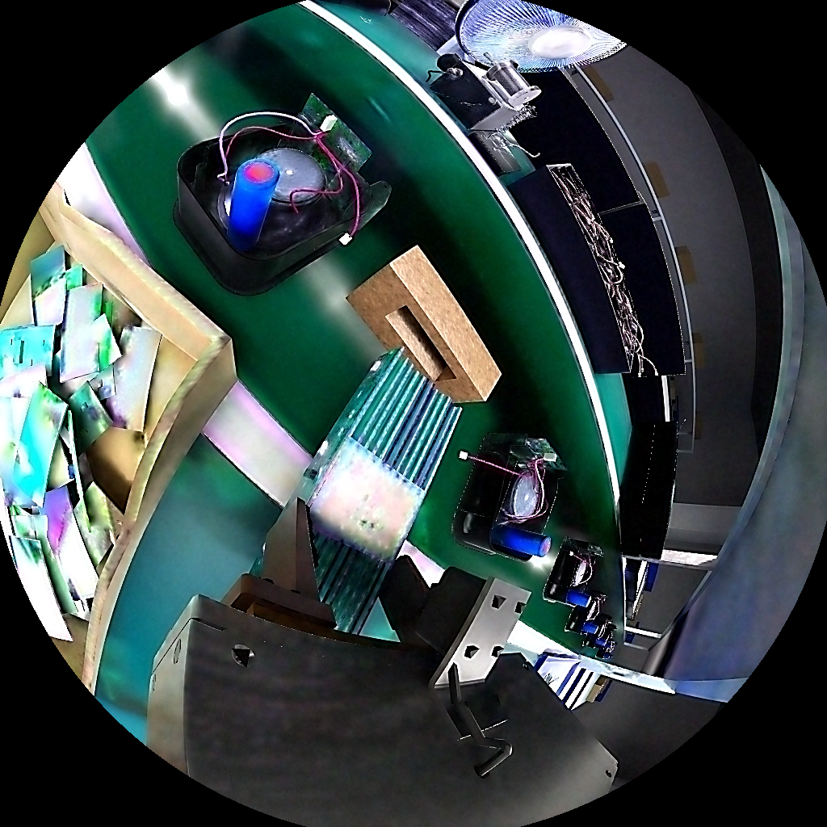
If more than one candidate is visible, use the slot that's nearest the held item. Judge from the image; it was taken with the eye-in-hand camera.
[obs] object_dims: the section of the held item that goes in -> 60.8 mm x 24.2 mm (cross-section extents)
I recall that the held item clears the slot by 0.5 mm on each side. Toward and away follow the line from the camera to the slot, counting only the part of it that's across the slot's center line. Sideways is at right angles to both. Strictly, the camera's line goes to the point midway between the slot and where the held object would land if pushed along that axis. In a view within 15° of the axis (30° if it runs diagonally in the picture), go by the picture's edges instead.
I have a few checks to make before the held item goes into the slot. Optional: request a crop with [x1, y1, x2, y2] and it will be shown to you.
[160, 190, 620, 650]
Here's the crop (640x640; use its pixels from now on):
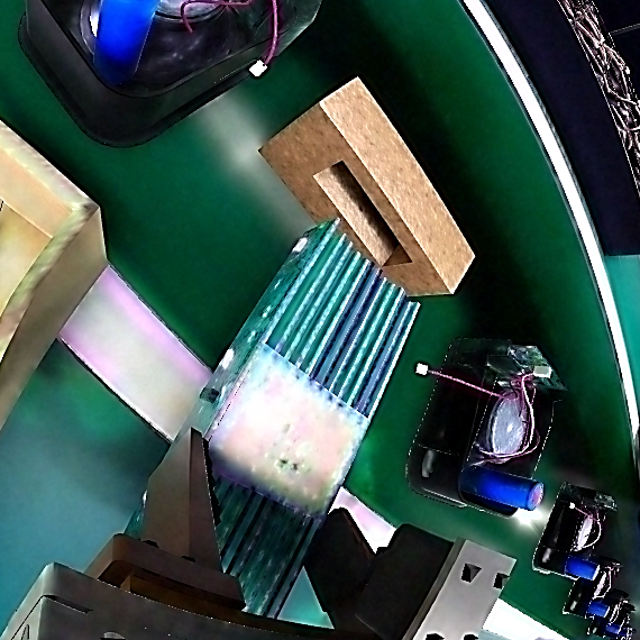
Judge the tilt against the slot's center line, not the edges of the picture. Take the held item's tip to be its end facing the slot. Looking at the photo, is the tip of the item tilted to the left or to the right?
To the left.
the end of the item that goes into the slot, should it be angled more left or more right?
right
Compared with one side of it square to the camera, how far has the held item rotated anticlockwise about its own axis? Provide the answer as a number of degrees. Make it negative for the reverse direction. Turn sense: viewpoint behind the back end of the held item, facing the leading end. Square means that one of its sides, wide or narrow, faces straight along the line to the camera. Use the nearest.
-31
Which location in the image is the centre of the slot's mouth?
[363, 218]
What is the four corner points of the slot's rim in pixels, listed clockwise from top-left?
[312, 175], [342, 160], [414, 261], [381, 267]
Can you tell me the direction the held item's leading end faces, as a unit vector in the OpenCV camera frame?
[0.41, -0.79, 0.45]
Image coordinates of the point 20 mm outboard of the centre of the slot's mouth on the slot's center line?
[341, 243]
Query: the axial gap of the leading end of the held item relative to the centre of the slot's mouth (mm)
21.7
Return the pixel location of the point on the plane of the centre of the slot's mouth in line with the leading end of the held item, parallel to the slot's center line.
[389, 238]
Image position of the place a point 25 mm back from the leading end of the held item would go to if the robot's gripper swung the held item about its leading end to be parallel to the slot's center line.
[335, 305]
